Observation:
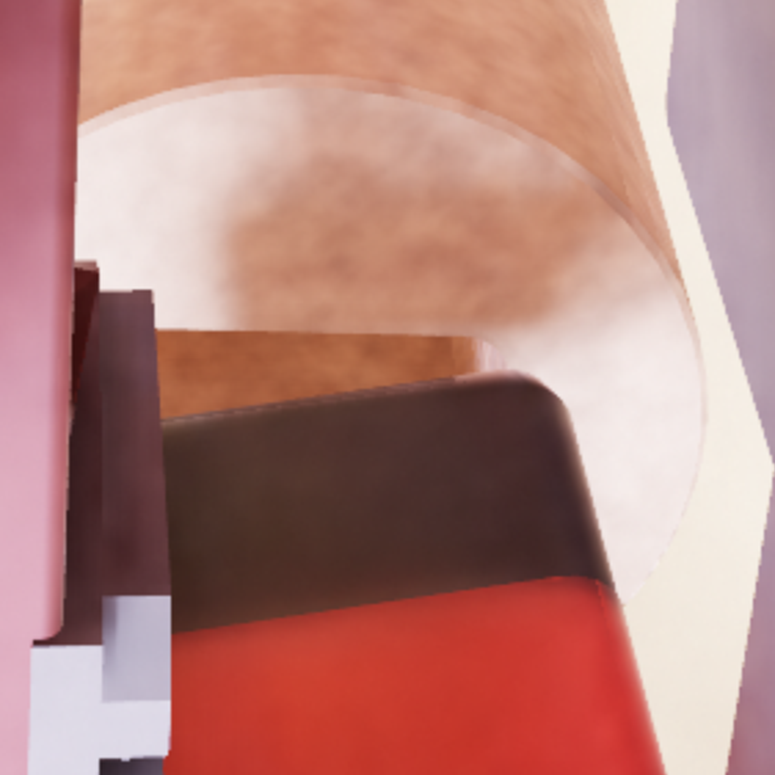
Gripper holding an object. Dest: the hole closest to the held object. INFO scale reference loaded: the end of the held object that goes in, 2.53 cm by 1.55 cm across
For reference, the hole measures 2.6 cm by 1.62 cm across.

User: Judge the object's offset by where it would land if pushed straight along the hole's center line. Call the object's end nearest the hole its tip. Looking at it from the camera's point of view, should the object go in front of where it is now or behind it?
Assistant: behind
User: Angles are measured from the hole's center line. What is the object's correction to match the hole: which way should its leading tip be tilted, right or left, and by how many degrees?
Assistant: Right, 4 degrees
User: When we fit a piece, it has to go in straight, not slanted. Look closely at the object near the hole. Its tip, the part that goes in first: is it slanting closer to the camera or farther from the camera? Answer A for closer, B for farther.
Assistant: A
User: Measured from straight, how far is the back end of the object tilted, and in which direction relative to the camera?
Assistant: 5°, away from the camera
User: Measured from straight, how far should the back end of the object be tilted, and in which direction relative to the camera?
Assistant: 5°, toward the camera
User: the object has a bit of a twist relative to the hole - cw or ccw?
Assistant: ccw
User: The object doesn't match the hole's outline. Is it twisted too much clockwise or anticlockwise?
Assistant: anticlockwise
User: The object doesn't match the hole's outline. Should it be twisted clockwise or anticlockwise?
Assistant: clockwise
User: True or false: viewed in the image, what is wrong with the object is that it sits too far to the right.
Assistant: True
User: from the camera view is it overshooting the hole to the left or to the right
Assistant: to the right
